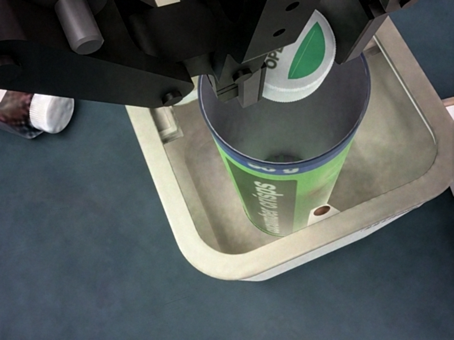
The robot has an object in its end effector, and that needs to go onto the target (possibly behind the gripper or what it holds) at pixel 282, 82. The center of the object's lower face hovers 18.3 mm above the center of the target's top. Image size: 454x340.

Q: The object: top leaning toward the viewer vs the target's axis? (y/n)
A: yes
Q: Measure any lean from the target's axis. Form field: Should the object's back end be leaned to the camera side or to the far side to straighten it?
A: The back end should be leaned 11° to the far side.
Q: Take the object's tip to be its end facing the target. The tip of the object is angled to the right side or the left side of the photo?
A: It is angled to the left side.
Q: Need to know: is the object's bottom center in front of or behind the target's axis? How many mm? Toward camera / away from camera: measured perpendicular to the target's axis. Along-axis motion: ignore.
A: 0 mm
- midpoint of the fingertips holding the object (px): (287, 50)
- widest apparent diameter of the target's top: 175 px
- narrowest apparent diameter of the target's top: 157 px
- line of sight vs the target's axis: 26°
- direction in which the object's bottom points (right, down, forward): [0.01, 0.08, 1.00]
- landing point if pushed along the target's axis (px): (284, 82)
